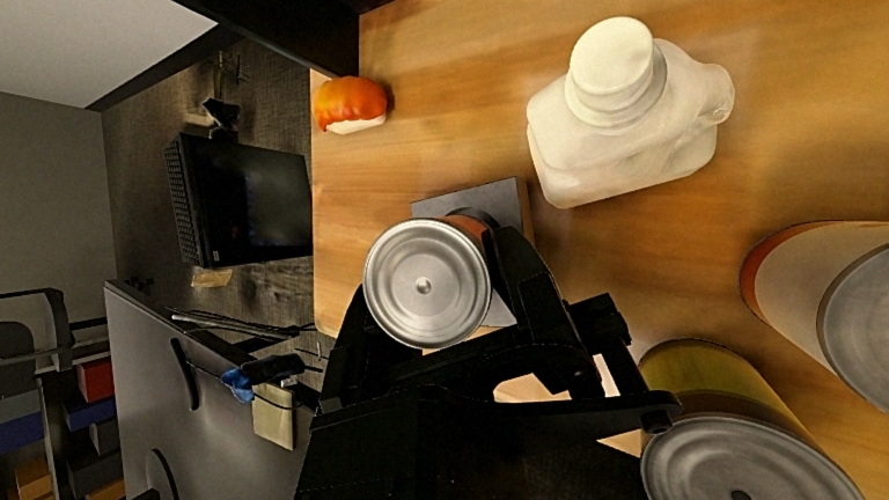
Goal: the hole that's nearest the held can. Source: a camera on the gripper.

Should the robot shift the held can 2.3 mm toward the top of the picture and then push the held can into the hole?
No. Swing the held can's rear end 6 deg toward the top of the picture and 16 deg further from the camera, pivoting on its leading end. Then make that move, and push it straight in.
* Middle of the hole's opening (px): [466, 250]
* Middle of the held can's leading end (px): [460, 256]
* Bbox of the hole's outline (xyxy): [430, 207, 507, 293]
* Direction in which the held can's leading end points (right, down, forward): [0.25, -0.13, 0.96]
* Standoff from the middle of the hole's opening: 9.5 mm
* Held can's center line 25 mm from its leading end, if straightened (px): [433, 262]
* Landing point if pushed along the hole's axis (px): [468, 254]
